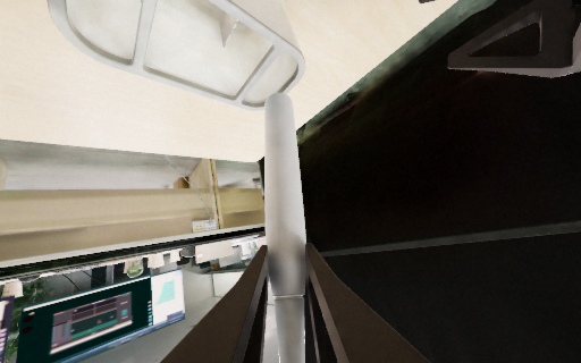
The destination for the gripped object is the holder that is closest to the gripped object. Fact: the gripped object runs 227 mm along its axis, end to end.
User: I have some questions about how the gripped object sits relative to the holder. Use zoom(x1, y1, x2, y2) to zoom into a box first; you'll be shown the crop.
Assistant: zoom(170, 0, 400, 230)
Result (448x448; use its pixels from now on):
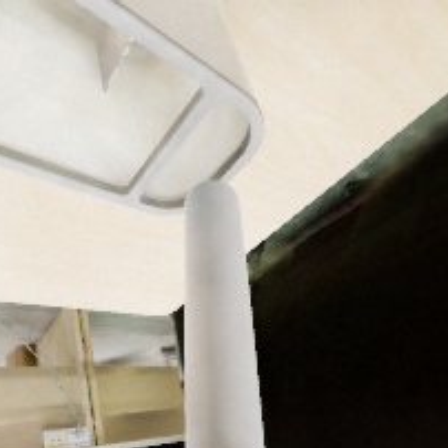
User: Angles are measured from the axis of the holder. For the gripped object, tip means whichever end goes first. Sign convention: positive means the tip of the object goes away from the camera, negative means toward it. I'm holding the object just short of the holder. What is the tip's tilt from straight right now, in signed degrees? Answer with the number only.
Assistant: 14
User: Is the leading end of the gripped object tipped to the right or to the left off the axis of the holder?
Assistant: right
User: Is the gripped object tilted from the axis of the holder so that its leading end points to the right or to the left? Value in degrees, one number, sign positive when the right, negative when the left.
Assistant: 8
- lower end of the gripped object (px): (212, 202)
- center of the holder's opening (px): (198, 167)
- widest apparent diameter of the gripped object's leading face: 54 px
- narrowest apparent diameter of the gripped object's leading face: 45 px
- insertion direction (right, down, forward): [-0.22, -0.94, 0.27]
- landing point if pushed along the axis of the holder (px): (203, 165)
